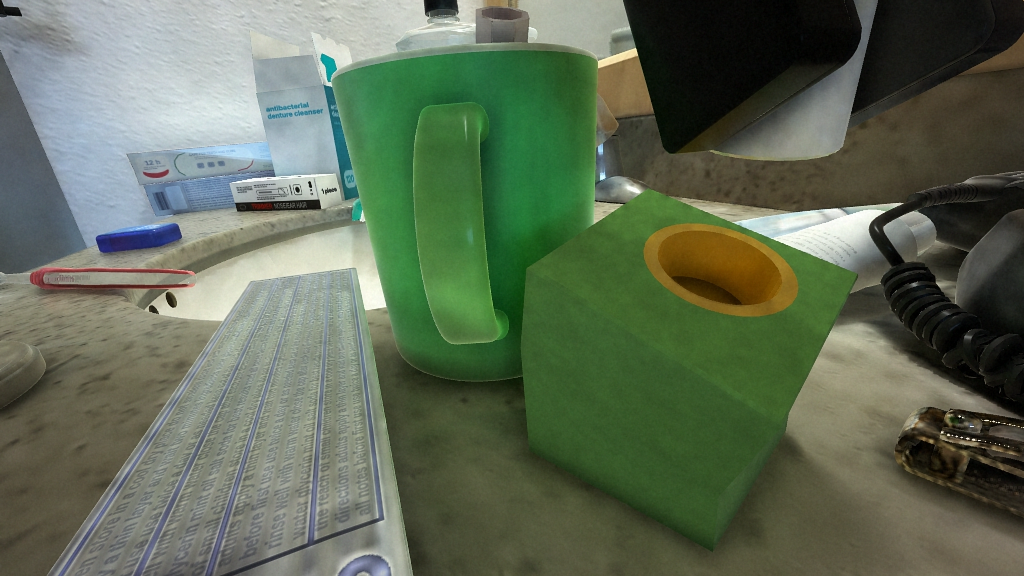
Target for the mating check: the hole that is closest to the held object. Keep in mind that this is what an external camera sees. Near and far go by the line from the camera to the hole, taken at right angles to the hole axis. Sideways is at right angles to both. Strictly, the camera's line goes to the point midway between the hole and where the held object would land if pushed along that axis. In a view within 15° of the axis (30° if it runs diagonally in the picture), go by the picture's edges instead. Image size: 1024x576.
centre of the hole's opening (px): (717, 263)
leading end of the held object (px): (764, 145)
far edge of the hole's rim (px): (730, 236)
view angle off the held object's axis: 78°
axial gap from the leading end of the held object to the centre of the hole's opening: 22.6 mm
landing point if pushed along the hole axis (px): (707, 271)
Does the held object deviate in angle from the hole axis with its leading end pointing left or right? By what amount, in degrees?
right, 11°
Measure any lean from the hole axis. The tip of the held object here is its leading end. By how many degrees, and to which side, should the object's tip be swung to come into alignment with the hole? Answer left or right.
11 degrees, left
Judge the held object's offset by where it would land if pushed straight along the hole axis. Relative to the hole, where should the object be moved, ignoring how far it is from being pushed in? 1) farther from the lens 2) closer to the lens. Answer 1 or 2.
1
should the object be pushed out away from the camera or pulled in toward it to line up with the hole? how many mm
pushed out away from the camera, 3.3 mm
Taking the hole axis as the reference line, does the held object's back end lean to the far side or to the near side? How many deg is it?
far side, 6°
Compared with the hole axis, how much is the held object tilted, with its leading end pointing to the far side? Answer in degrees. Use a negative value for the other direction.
-6
